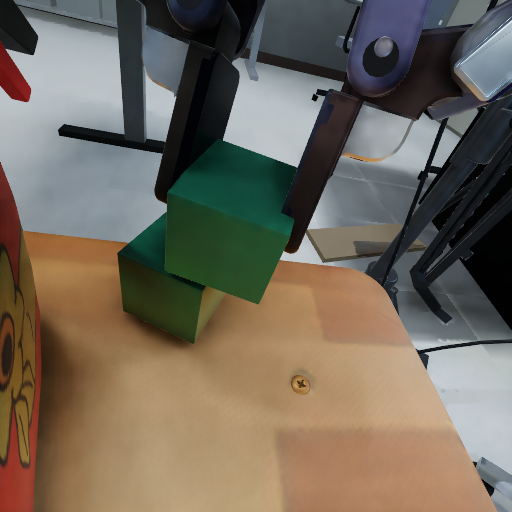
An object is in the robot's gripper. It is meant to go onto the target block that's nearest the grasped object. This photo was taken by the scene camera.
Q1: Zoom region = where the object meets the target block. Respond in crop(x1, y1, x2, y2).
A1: crop(20, 60, 330, 370)
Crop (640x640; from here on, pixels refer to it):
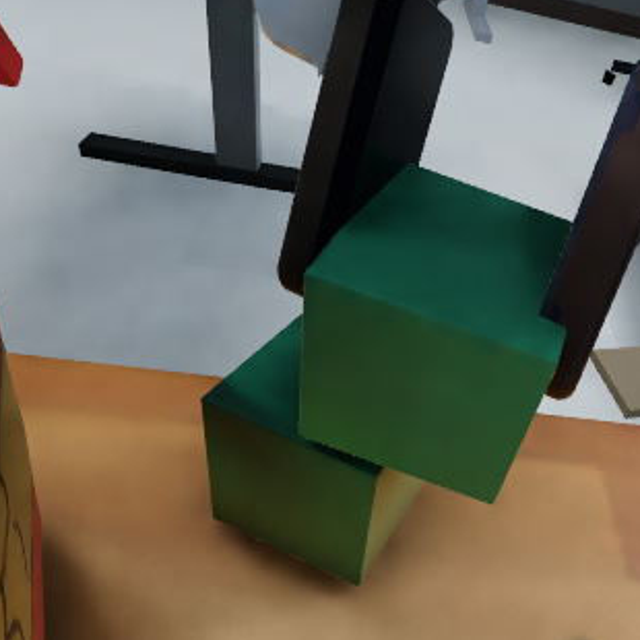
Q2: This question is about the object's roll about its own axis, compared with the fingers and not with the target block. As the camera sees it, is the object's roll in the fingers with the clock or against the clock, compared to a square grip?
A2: against the clock
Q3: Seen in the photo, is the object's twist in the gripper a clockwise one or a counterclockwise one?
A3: It's a counterclockwise twist.
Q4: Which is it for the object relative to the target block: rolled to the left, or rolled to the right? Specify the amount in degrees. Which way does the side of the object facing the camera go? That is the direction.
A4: 7° right
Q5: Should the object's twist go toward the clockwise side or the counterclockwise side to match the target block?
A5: clockwise
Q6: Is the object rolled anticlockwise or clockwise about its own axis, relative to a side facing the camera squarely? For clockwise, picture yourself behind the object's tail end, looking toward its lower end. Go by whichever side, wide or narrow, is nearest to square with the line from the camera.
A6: clockwise
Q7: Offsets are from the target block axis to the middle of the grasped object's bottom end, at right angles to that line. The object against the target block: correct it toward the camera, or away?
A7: away
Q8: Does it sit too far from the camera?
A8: No.
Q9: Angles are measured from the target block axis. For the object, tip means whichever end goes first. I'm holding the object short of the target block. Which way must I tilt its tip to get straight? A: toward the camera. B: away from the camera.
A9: A
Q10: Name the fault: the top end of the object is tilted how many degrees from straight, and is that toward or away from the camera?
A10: 7 degrees toward the camera
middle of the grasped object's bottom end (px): (427, 400)
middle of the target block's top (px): (337, 381)
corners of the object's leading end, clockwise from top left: (373, 312), (534, 371), (492, 507), (296, 436)
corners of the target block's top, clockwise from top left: (197, 397), (307, 305), (455, 367), (376, 477)
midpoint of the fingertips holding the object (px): (442, 332)
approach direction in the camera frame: [-0.22, 0.73, 0.65]
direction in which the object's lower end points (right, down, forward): [-0.23, 0.64, 0.73]
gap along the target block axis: 3.2 mm
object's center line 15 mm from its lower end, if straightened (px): (444, 322)
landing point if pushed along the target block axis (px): (424, 415)
